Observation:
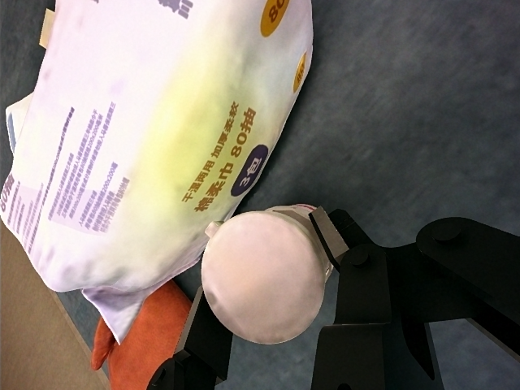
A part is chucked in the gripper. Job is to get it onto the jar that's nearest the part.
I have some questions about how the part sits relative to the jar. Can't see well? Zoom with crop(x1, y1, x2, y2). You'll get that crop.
crop(180, 190, 370, 380)
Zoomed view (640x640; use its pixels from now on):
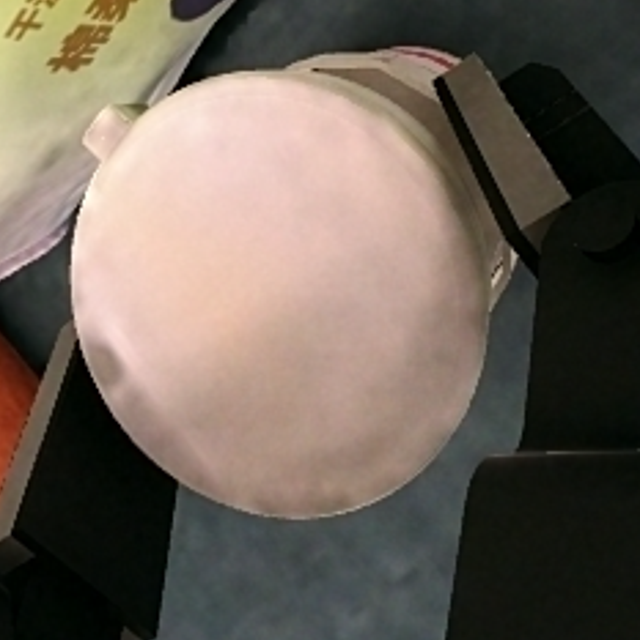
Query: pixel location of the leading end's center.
(290, 262)
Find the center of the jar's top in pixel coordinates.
(345, 216)
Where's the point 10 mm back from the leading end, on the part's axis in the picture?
(267, 283)
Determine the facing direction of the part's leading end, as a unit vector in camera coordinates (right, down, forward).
[0.31, 0.06, 0.95]
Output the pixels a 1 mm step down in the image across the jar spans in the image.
6.2
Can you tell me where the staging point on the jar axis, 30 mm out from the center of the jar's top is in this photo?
(266, 287)
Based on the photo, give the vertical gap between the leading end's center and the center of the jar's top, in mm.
18.4
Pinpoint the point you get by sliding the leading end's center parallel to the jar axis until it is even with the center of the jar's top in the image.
(335, 222)
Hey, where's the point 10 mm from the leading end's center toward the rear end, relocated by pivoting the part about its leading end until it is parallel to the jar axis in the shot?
(259, 290)
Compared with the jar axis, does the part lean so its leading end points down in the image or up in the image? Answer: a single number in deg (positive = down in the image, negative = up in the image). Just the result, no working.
6
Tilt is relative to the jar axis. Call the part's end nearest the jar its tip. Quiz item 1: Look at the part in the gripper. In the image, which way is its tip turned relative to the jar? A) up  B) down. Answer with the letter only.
B
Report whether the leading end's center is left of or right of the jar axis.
Left
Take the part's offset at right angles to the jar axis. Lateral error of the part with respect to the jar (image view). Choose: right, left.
Left
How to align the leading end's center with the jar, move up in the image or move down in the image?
Up
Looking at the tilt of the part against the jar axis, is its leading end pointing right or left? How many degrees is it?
6° left
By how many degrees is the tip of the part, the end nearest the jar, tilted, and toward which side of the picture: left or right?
6° to the left
